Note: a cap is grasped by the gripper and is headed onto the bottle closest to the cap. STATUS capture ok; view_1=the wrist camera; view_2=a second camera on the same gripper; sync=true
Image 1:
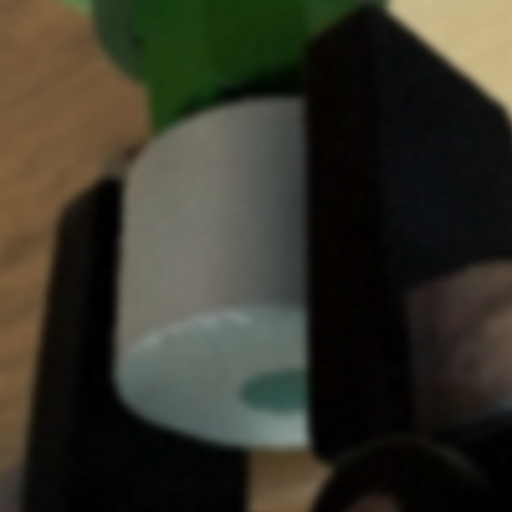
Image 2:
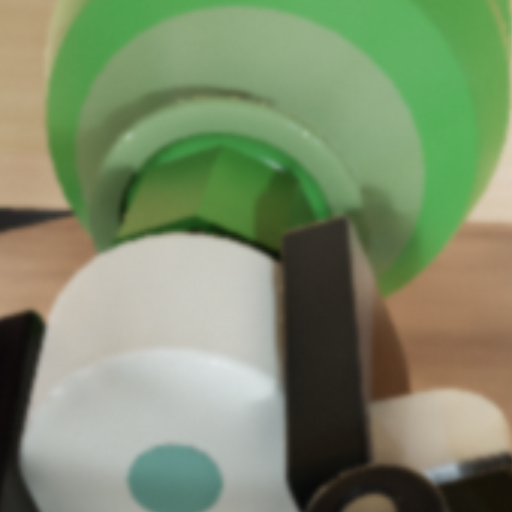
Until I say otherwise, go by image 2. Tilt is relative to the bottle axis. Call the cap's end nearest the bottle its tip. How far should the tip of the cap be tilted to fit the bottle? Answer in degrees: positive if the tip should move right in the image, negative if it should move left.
+8°
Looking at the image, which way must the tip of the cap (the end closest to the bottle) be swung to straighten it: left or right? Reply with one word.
right
